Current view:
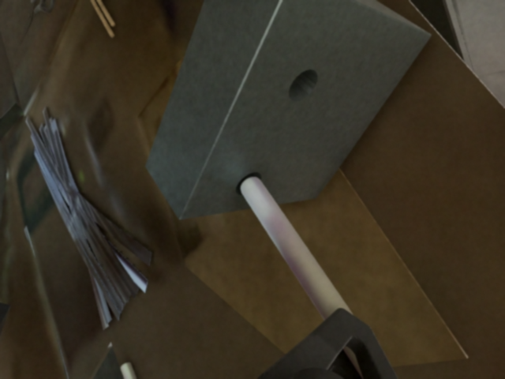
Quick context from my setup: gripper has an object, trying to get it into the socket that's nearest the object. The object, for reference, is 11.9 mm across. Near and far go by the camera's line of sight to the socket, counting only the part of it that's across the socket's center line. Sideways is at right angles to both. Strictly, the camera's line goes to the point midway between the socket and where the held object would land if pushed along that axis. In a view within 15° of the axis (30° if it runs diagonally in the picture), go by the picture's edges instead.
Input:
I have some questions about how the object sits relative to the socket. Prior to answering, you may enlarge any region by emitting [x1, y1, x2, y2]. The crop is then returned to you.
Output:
[220, 150, 330, 260]
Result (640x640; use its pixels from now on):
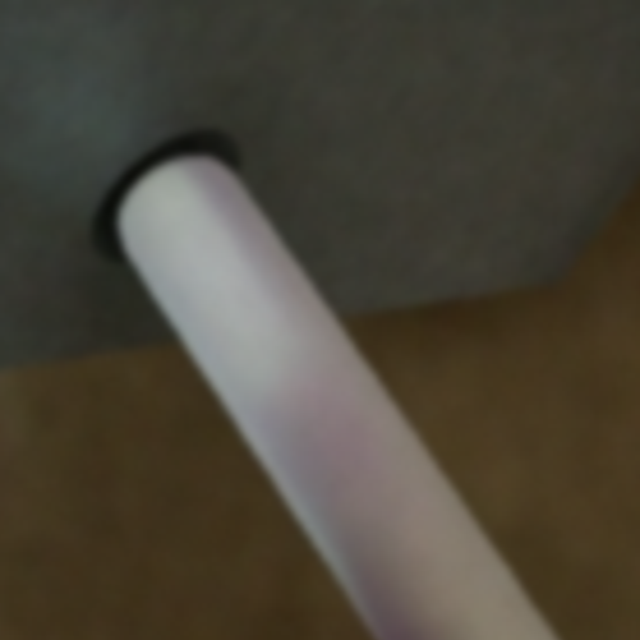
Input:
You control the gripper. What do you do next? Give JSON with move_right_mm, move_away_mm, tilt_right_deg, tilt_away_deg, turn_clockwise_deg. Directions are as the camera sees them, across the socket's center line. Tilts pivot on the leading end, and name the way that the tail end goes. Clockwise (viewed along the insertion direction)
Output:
{"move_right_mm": -0.2, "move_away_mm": 1.9, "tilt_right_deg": 4, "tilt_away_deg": 8, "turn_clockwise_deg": 0}
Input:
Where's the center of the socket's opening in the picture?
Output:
(167, 197)
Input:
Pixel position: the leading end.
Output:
(170, 197)
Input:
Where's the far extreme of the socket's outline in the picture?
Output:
(195, 232)
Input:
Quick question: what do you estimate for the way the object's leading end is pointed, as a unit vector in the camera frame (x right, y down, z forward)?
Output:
[-0.44, -0.65, 0.62]
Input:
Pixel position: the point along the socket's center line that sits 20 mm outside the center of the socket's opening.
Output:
(290, 350)
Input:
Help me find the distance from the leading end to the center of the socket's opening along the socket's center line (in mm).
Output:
1 mm
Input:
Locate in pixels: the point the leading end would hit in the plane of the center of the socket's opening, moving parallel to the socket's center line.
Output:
(162, 187)
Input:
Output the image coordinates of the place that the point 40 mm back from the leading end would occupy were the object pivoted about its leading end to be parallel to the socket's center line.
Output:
(434, 523)
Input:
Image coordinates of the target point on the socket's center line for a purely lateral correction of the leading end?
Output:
(175, 207)
